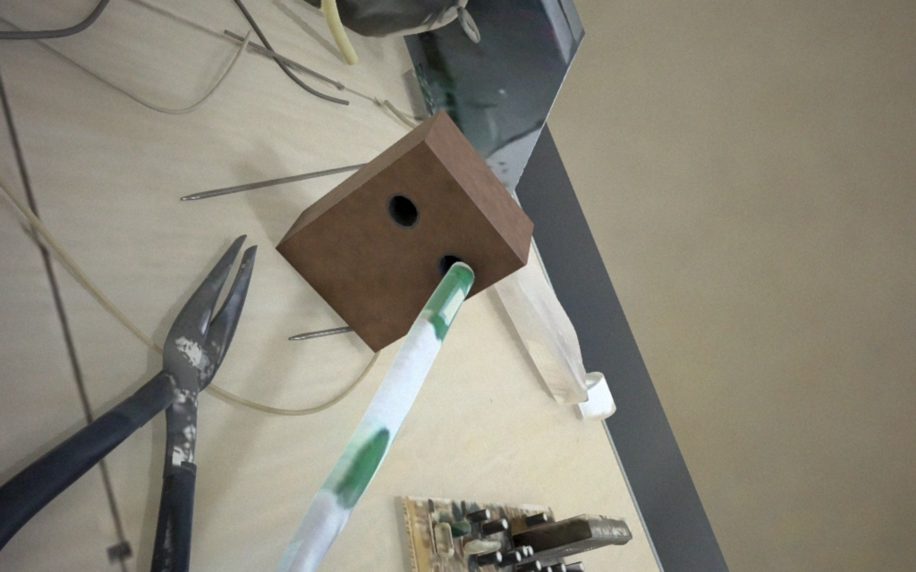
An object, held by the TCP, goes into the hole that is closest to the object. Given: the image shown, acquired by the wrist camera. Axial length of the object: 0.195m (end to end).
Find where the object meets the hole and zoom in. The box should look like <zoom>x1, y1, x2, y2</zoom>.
<zoom>410, 220, 520, 330</zoom>
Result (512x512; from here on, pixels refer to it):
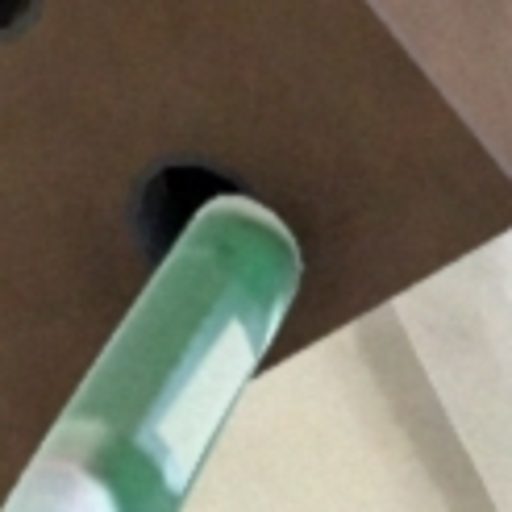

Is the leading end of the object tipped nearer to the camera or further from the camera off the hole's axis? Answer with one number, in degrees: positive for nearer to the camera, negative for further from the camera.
+7

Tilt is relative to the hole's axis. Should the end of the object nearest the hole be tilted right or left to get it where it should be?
left

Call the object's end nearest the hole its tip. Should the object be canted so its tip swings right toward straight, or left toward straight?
Left

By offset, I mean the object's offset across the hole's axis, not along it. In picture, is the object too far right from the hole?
Yes
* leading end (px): (248, 249)
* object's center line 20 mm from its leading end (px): (168, 390)
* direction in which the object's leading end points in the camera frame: [0.32, -0.57, 0.76]
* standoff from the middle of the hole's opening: 2.1 mm
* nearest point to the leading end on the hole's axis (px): (197, 245)
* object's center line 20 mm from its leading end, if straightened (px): (208, 381)
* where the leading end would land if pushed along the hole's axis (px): (252, 236)
